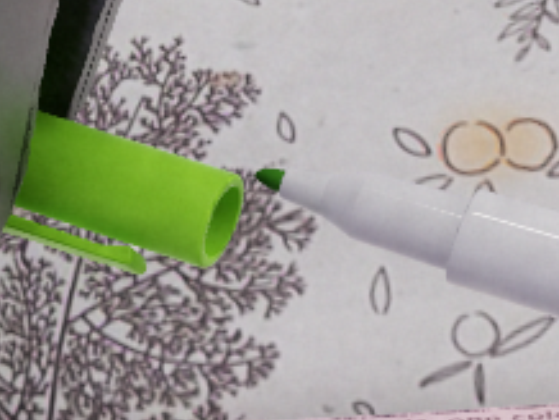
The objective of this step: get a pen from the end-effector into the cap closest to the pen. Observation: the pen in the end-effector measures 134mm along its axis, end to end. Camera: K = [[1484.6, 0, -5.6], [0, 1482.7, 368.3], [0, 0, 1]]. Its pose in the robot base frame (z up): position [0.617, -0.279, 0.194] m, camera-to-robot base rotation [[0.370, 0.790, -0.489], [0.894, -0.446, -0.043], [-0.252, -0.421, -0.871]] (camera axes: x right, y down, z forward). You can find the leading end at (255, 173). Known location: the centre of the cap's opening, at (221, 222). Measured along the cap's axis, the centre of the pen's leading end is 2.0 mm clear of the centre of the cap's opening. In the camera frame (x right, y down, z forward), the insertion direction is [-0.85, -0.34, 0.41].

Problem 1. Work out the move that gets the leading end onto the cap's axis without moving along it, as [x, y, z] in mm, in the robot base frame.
[3.4, -4.2, -3.2]

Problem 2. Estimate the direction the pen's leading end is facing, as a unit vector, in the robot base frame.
[-0.78, -0.63, 0.00]

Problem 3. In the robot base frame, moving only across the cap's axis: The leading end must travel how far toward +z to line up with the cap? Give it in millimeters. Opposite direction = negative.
-3.2
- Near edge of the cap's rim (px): (210, 219)
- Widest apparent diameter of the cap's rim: 75 px
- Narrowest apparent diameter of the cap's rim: 23 px
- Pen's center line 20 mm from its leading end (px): (430, 226)
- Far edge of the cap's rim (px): (232, 224)
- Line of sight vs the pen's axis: 73°
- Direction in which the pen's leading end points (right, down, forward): [-0.85, -0.33, 0.40]
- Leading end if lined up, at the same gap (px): (237, 227)
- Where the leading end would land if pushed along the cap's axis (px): (239, 168)
